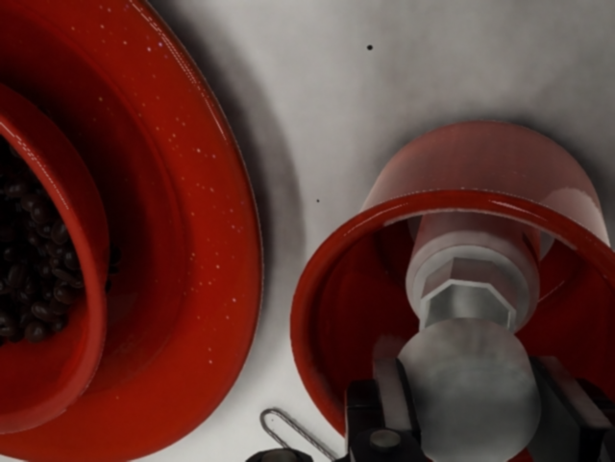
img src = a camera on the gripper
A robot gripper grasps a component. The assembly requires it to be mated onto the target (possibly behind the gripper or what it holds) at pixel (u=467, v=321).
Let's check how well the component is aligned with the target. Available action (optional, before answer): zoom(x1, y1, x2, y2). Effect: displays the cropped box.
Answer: zoom(270, 192, 540, 462)
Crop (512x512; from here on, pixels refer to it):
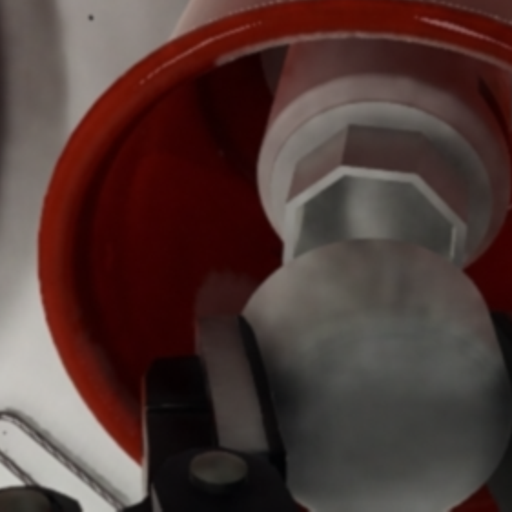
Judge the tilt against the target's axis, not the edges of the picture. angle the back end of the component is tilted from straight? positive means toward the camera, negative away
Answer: +4°
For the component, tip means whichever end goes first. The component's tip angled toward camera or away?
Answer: away
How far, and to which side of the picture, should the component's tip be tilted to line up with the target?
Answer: 15° to the right
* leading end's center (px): (361, 351)
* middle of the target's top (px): (373, 246)
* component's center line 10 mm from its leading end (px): (377, 401)
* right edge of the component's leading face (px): (491, 356)
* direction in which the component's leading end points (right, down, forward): [0.02, -0.39, 0.92]
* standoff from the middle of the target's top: 24.3 mm
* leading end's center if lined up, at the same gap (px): (358, 353)
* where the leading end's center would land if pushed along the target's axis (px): (376, 244)
